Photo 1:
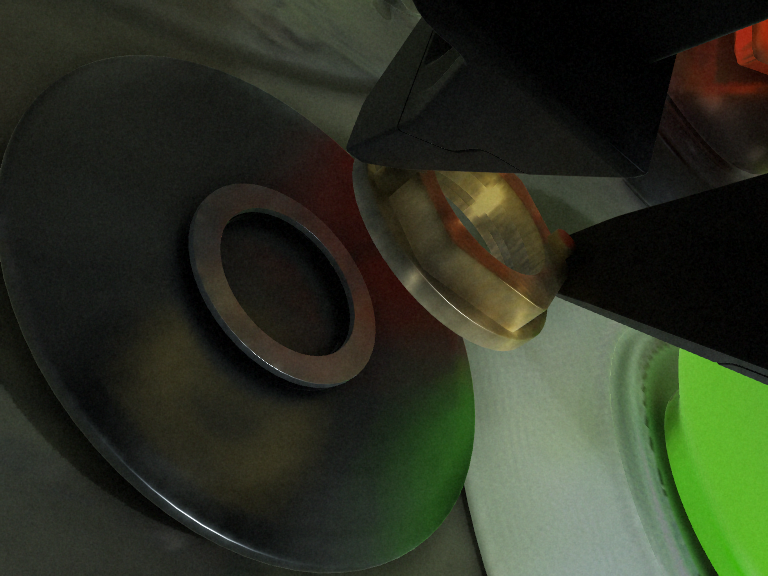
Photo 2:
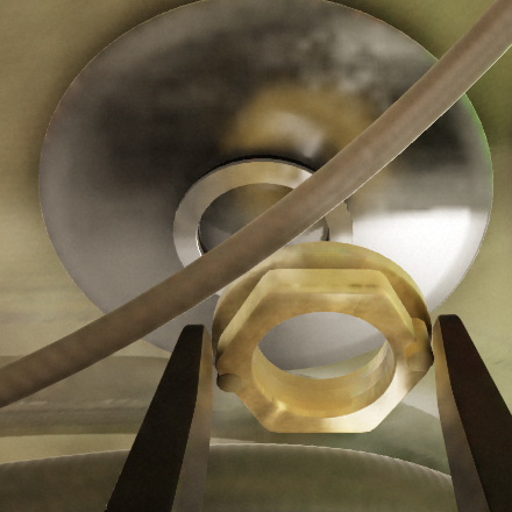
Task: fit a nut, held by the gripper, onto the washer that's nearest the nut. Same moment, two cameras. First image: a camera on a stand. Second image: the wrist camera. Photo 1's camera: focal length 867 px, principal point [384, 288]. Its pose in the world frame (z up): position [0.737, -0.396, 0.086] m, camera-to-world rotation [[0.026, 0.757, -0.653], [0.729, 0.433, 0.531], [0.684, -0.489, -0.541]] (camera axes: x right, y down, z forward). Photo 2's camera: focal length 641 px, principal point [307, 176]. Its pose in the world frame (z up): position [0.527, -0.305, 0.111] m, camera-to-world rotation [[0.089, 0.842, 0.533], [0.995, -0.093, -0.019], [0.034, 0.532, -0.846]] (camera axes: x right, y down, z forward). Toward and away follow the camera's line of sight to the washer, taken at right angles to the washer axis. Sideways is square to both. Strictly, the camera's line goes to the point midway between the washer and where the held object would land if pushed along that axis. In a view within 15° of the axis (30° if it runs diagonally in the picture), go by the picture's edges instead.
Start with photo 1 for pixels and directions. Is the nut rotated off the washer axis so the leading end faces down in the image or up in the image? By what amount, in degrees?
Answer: 2.7 degrees down
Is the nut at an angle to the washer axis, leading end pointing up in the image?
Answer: No
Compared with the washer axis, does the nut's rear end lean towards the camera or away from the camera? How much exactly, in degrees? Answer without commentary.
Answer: 2.5 degrees away
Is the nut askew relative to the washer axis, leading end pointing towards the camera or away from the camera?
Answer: Towards
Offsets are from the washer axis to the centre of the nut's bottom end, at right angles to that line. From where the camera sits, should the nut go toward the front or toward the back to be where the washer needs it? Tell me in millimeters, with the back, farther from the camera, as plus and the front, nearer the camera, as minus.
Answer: -5 mm
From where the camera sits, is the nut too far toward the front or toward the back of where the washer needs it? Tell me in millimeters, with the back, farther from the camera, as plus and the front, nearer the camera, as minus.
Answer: +5 mm
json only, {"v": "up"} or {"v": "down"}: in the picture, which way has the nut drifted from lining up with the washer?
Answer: {"v": "down"}
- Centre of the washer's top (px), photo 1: [291, 279]
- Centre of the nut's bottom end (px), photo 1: [446, 242]
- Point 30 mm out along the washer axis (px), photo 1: [398, 195]
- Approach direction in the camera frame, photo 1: [-0.68, 0.49, 0.54]
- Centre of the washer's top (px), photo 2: [263, 239]
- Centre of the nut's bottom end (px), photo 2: [321, 329]
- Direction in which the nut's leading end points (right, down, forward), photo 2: [-0.02, -0.48, 0.88]
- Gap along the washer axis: 29 mm
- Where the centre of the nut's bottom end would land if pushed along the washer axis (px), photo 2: [314, 244]
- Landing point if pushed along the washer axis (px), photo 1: [340, 318]
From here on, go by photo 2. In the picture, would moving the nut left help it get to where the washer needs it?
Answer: Yes
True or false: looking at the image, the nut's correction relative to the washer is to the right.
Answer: False
